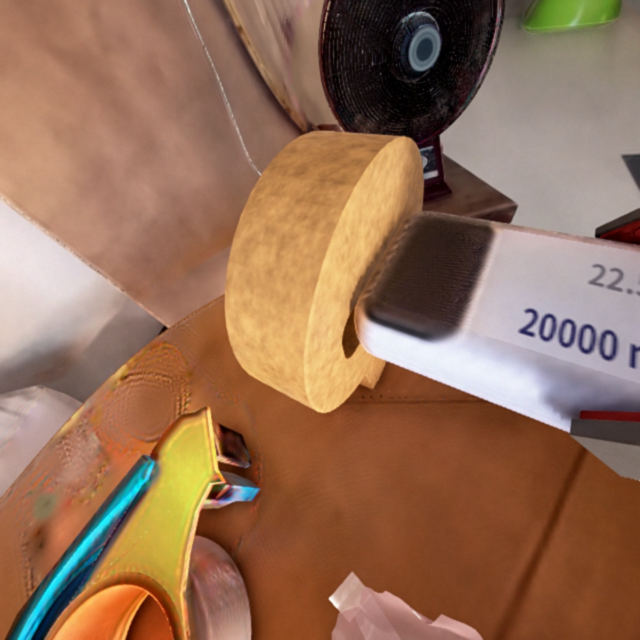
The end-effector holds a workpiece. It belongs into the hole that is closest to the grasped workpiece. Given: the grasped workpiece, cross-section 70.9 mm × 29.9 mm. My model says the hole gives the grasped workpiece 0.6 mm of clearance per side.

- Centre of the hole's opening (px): (377, 290)
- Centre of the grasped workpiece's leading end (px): (379, 274)
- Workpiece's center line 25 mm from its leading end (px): (436, 289)
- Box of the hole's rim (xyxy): [342, 226, 405, 358]
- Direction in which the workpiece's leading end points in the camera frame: [-0.86, -0.32, 0.40]
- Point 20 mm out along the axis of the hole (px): (418, 302)
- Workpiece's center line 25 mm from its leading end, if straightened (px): (435, 289)
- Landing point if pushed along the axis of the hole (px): (377, 273)

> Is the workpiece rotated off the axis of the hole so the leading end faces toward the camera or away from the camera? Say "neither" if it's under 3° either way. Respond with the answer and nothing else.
neither

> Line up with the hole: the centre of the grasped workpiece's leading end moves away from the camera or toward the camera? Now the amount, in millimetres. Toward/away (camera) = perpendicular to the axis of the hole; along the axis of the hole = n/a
8.5 mm away

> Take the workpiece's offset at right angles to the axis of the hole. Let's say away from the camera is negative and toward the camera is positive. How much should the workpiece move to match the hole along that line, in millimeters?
-8.5 mm

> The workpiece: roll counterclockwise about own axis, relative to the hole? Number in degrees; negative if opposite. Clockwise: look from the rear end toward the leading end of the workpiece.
0
